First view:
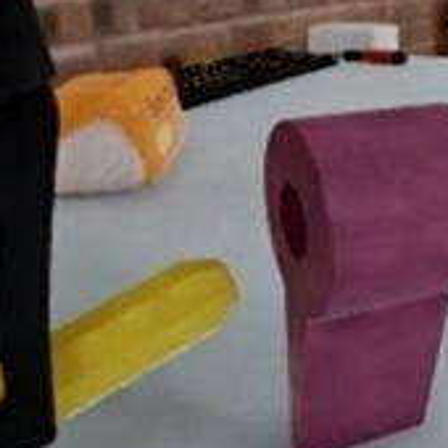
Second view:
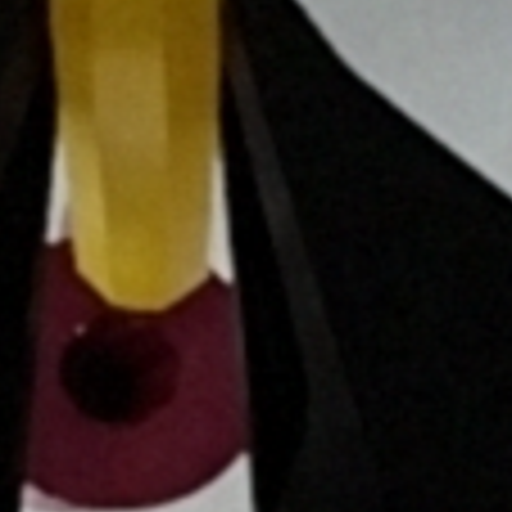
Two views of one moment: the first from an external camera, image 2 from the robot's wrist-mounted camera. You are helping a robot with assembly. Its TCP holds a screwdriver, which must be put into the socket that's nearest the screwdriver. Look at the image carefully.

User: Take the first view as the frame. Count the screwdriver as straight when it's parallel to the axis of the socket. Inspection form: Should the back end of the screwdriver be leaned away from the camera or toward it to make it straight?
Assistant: The back end should be leaned 8° away from the camera.
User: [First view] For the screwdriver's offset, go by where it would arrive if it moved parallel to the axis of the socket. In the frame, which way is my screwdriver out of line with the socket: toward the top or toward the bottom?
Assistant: bottom
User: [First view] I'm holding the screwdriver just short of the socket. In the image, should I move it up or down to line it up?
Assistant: up
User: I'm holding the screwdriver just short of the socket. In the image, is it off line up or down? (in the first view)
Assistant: down
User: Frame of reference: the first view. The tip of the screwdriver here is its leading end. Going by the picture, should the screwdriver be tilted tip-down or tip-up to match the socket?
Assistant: tip-down
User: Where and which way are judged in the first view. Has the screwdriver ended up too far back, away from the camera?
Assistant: Yes
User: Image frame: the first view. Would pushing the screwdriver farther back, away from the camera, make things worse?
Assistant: Yes
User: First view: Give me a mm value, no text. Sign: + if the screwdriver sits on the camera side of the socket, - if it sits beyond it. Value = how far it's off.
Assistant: -5
